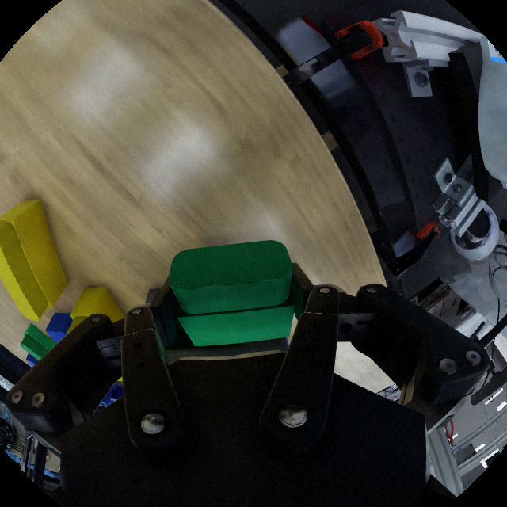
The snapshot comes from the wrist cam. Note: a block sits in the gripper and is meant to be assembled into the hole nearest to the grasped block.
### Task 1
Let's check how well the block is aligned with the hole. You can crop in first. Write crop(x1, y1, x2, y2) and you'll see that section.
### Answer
crop(90, 130, 390, 430)
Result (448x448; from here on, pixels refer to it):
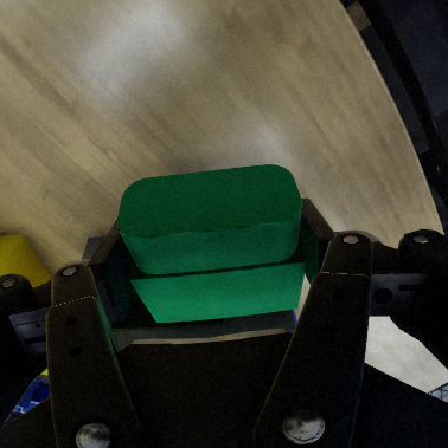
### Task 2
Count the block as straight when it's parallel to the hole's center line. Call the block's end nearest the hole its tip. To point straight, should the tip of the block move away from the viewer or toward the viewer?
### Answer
toward
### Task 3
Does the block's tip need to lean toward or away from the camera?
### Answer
It needs to lean toward the camera.
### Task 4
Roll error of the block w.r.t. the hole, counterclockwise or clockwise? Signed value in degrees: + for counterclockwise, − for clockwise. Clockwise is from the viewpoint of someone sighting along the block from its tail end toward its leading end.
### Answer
-1
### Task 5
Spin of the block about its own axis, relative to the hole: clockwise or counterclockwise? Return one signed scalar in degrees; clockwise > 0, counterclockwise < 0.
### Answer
+1
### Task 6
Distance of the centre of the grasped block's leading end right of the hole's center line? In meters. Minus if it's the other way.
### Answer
+0.032
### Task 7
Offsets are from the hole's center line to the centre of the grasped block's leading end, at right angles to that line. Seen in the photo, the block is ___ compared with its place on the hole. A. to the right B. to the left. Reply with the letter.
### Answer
A
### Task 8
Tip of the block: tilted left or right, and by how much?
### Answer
Right by 3°
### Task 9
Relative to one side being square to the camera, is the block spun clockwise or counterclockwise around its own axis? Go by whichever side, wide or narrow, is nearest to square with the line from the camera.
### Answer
Clockwise
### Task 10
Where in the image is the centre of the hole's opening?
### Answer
(157, 300)
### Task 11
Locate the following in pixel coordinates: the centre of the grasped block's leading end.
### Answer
(224, 287)
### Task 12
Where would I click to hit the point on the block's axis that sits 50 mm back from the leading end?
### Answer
(210, 215)
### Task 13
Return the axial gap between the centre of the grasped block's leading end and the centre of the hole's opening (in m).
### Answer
0.009 m
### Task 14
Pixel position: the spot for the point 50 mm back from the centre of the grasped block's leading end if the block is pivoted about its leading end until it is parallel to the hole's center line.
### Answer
(212, 201)
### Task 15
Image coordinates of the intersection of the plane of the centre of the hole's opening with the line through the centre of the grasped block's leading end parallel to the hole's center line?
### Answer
(225, 298)
